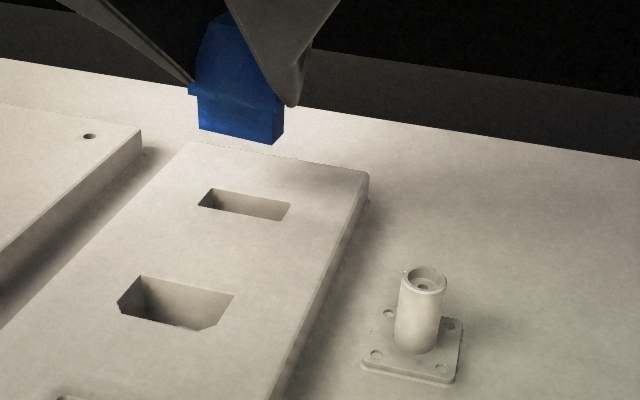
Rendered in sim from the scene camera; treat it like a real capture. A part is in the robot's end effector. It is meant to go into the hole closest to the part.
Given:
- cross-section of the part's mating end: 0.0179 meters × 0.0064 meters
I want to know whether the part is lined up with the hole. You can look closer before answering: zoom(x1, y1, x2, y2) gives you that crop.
zoom(140, 0, 430, 290)
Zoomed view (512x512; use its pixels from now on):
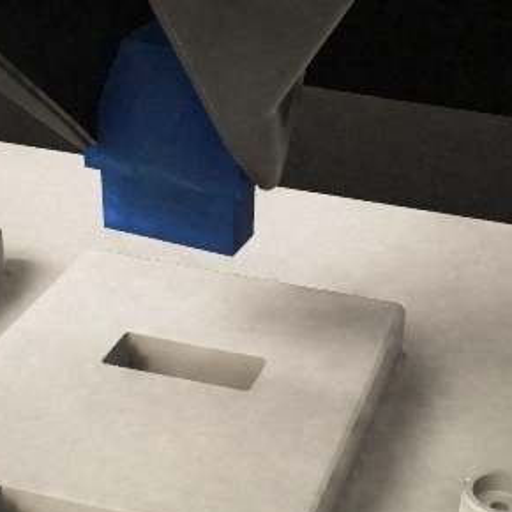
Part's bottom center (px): (178, 231)
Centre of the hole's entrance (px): (185, 359)
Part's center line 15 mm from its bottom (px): (177, 119)
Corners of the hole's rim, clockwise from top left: (125, 330), (269, 357), (249, 390), (100, 362)
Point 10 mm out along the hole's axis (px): (184, 293)
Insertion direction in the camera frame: [-0.05, 0.85, 0.53]
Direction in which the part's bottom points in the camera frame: [-0.05, 0.83, 0.56]
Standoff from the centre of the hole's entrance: 18.1 mm
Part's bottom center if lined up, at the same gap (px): (184, 236)
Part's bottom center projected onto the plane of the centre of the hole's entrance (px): (180, 353)
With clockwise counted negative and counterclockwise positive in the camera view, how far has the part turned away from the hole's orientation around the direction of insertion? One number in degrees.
-5°
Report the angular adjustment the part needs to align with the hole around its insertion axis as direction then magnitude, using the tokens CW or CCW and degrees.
CCW 5
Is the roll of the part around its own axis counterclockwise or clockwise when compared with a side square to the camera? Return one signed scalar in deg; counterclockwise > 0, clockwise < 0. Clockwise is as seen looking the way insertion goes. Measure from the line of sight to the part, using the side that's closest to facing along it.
-26
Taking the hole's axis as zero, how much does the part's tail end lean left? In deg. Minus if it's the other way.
0
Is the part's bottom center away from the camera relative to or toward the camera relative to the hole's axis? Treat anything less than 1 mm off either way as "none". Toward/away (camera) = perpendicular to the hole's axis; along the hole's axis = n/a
Away
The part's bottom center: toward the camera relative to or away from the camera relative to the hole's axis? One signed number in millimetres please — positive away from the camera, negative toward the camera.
+1.6
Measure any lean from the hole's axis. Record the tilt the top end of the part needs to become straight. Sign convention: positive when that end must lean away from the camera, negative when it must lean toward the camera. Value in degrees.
2°
